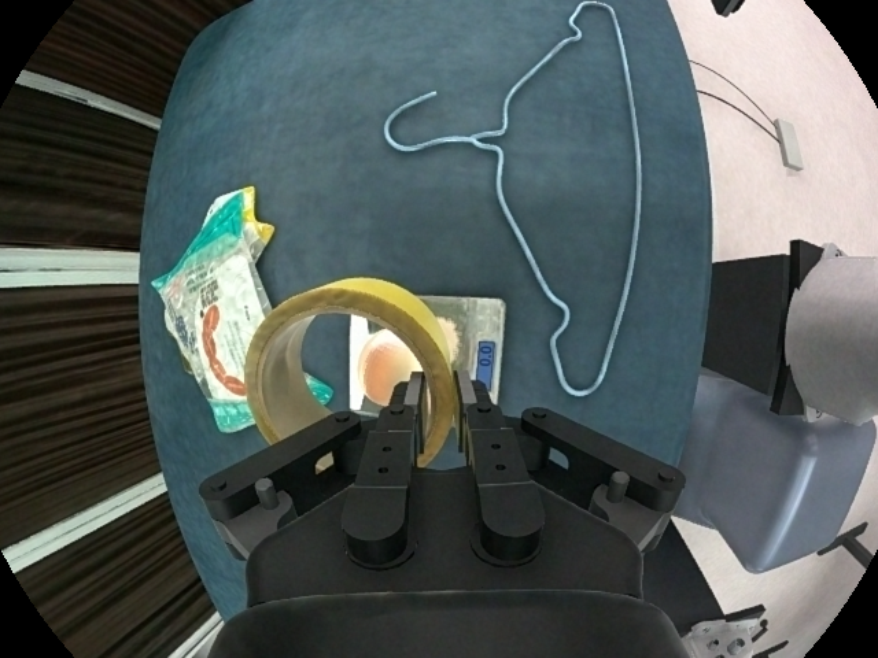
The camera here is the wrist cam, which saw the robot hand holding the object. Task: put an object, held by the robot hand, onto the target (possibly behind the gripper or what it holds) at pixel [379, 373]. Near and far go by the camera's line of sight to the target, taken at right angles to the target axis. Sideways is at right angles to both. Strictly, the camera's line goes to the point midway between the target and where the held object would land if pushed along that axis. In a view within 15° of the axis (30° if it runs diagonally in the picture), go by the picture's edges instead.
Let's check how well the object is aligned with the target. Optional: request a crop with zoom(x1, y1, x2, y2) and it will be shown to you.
zoom(220, 220, 460, 460)
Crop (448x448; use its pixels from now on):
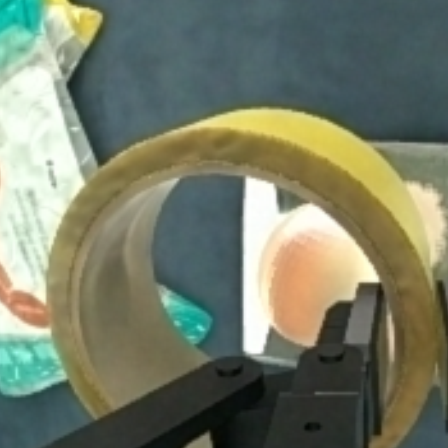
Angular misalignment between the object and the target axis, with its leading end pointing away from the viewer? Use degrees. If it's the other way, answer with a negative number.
7.4
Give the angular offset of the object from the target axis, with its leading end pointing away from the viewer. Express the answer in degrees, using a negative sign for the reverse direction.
7.4
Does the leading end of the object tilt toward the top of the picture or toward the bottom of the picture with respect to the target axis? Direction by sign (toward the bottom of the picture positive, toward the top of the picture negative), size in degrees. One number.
-12.2
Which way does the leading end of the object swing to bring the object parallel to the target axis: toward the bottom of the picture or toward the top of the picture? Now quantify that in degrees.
12.2° down
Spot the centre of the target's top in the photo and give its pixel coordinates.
(298, 286)
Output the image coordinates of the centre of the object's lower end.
(269, 268)
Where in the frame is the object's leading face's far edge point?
(154, 337)
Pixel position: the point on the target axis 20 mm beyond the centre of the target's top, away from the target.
(275, 300)
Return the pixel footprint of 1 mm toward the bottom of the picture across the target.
2.8
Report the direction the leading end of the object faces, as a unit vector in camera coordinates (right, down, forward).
[0.00, -0.23, 0.97]
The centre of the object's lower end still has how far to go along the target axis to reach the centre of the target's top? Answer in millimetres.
23 mm
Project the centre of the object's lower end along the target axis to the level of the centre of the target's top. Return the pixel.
(296, 255)
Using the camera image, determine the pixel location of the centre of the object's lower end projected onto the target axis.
(272, 302)
